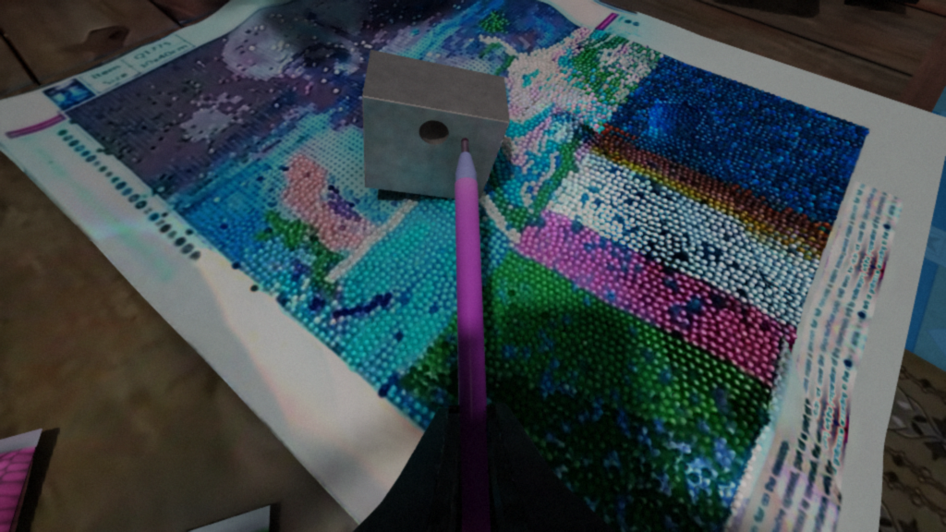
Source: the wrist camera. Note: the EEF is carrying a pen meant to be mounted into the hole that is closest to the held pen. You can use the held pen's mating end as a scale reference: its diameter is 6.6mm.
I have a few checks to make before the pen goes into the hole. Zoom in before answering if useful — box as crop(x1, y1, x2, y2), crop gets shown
crop(340, 50, 530, 240)
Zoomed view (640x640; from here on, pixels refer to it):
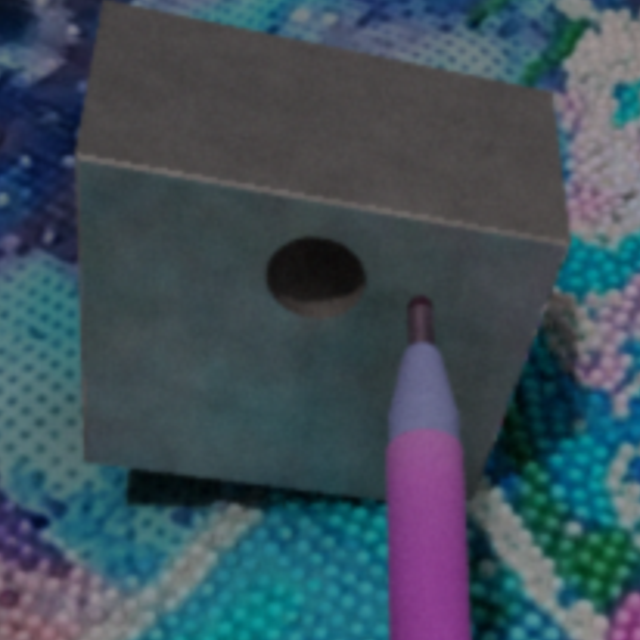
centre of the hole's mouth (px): (316, 279)
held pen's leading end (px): (420, 302)
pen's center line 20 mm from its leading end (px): (425, 483)
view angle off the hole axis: 40°
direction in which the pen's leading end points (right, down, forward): [-0.03, -0.95, 0.33]
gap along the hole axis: 7.1 mm
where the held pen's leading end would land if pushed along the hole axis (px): (418, 253)
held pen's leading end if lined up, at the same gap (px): (315, 328)

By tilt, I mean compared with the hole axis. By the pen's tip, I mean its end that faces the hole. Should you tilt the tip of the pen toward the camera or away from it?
away

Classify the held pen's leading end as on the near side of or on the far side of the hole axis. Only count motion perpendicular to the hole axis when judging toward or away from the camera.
near side

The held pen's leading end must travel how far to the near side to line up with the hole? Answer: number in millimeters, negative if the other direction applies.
-3.4

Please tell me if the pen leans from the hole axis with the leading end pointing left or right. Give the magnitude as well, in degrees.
0°
